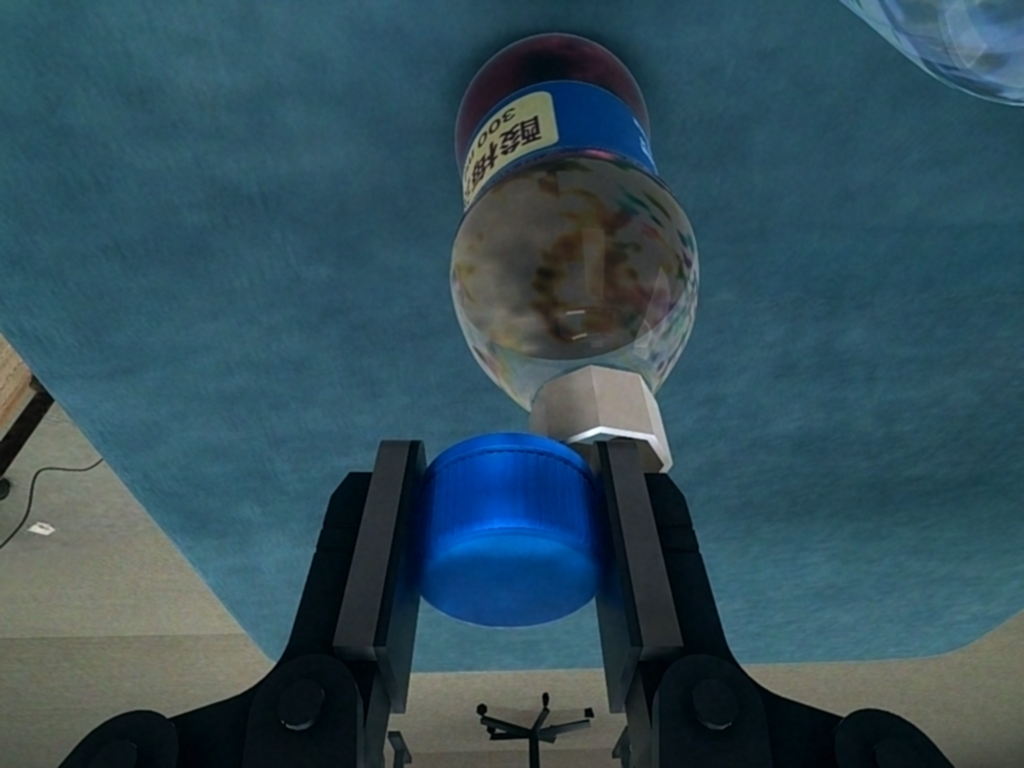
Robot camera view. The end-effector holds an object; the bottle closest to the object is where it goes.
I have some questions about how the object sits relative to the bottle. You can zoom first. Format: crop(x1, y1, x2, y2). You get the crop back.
crop(240, 210, 750, 720)
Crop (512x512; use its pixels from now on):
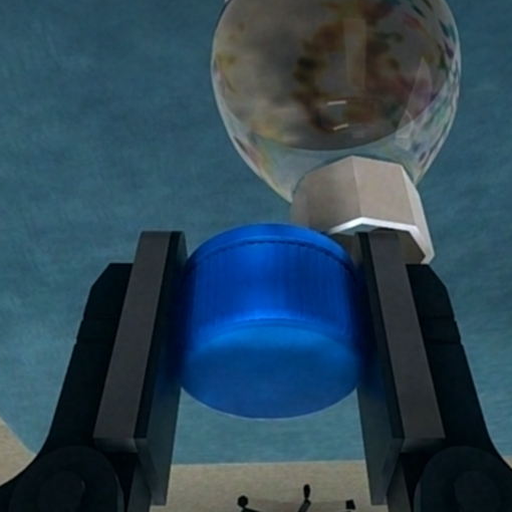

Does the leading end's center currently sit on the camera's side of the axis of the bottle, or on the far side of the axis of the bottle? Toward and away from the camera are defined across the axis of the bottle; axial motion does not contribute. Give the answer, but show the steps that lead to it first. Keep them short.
Leading end at x=269, y=283, bottle at x=362, y=262
Gap along the axis ≈ 4.2 mm
Pushed straight on, it lands at x=268, y=263
Its miss has a component of 5.7 px towards the camera
Scale that way ≈ 3.25 px/mm
Offset = 5.7 / 3.25 = 1.8 mm
So: Camera's side

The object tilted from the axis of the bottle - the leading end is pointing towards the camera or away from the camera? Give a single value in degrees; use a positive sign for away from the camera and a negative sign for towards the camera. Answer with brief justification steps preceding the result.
If it were straight, the object would be seen about 56° from end-on
It's seen about 51° from end-on
Its back end leans 56 - 51 = 5° towards the camera, so its leading end points away from the camera
So: +5

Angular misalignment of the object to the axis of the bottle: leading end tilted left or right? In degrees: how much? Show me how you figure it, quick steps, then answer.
Leading end at x=269, y=283
10 mm back along its center line: x=269, y=332
If it were straight, that would be at x=270, y=335
The difference has a component of 0.1 px right
At about 6.12 px/mm, that's 0.1 / 6.12 = 0.0 mm
Its back end leans asin(0.0 / 10) = 0° that way
So: 0°

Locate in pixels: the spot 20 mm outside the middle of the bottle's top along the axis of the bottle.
x=379, y=366

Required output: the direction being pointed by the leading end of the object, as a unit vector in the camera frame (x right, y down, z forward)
[-0.02, -0.66, 0.75]
